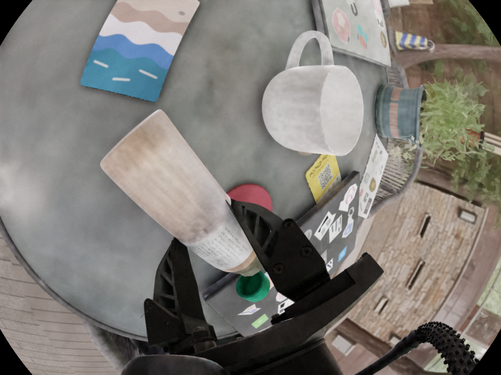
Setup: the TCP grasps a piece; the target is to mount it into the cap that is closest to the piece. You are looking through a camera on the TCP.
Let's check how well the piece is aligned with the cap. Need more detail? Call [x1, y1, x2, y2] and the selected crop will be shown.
[120, 185, 310, 375]
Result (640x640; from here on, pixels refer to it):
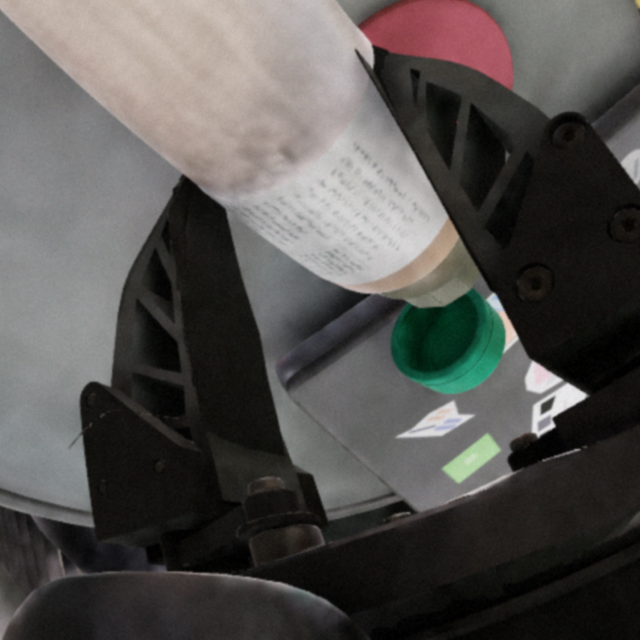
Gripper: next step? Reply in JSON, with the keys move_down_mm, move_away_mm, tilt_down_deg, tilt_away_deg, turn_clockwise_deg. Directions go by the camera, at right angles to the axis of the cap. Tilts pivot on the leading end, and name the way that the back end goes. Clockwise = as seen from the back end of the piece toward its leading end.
{"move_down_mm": 19.4, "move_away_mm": 10.9, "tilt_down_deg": -1, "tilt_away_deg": 7, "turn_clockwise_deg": 0}
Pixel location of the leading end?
[438, 257]
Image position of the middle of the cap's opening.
[436, 329]
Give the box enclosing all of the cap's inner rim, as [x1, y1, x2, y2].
[397, 289, 477, 372]
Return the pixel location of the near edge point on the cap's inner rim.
[464, 353]
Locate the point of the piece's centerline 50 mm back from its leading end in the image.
[351, 179]
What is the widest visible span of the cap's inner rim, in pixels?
93 px
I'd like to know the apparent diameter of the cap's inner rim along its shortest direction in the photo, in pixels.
70 px
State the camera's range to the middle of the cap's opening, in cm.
24.8 cm
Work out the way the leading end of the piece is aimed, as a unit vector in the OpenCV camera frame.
[0.46, 0.67, 0.58]
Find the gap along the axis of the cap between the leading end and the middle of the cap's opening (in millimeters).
34.3 mm
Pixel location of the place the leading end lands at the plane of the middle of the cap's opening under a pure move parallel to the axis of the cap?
[489, 303]
